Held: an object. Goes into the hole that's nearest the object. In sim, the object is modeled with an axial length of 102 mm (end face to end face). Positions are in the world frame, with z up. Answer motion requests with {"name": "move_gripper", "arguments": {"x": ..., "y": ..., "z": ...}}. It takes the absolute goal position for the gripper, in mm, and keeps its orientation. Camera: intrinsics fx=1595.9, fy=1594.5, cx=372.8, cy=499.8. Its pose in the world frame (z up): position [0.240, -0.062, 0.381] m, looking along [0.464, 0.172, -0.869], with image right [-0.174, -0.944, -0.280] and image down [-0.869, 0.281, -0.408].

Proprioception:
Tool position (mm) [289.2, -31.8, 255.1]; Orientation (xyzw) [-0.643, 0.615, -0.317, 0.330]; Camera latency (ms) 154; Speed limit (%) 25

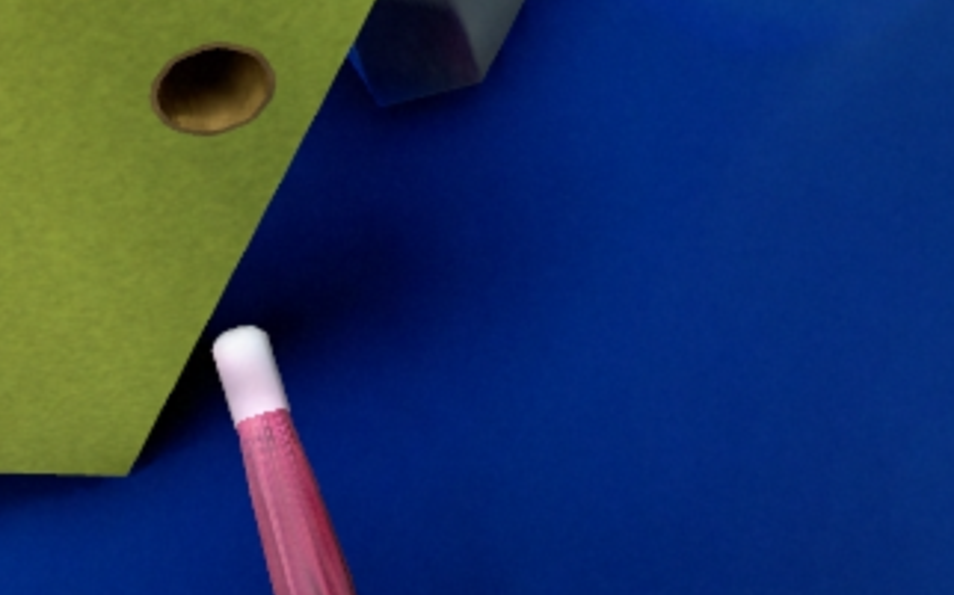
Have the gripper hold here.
{"name": "move_gripper", "arguments": {"x": 289.2, "y": -31.8, "z": 255.1}}

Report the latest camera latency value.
154 ms
